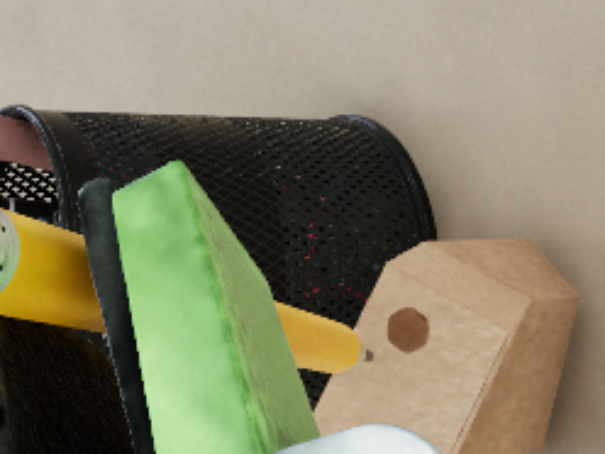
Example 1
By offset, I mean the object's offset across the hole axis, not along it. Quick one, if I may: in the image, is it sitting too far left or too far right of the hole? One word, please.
left
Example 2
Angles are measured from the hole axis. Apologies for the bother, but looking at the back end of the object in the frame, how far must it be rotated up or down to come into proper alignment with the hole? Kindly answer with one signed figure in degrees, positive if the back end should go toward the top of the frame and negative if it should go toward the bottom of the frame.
-12.4°
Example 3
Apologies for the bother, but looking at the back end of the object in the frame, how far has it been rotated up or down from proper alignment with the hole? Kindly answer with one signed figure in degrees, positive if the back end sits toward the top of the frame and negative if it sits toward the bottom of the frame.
+12.4°
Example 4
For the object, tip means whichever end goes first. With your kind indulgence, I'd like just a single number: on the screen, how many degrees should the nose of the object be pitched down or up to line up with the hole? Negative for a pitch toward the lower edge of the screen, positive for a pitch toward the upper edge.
+12.4°
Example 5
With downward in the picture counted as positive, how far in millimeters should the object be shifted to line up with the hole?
-2 mm
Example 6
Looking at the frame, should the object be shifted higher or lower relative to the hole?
Higher
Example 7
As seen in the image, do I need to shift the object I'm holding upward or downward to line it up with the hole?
upward
